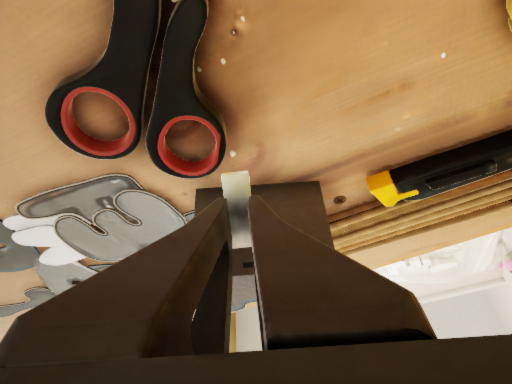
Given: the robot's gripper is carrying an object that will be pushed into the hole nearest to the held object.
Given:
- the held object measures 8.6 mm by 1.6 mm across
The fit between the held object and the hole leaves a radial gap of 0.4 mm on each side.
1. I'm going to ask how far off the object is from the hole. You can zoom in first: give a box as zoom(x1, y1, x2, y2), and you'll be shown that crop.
zoom(160, 160, 330, 330)
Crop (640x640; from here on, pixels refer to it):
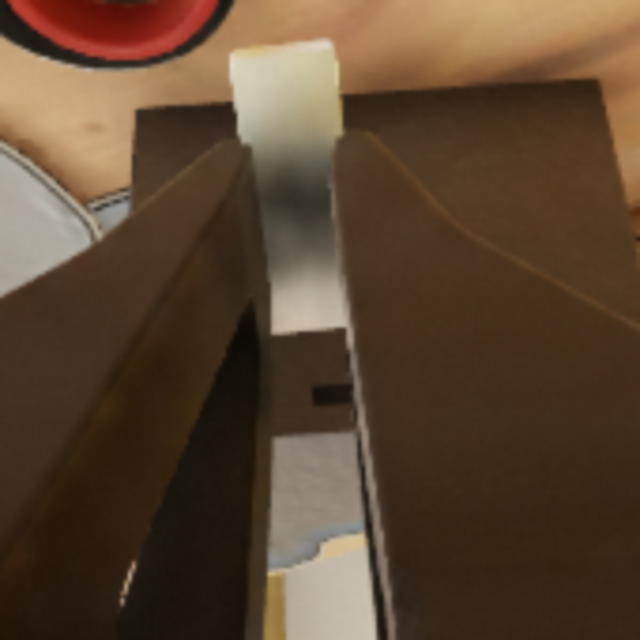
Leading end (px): (315, 325)
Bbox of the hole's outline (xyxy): [311, 380, 399, 406]
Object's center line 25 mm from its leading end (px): (285, 98)
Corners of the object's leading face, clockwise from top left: (268, 323), (362, 316), (362, 328), (267, 335)
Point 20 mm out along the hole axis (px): (347, 289)
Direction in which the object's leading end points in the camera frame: [0.08, 0.81, 0.58]
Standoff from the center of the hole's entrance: 26.7 mm
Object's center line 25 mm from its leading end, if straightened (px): (295, 148)
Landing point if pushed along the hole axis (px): (330, 465)
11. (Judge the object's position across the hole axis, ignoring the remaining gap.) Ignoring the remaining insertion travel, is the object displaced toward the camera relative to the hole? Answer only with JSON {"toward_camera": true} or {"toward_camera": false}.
{"toward_camera": true}
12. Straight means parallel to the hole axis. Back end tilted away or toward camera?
away
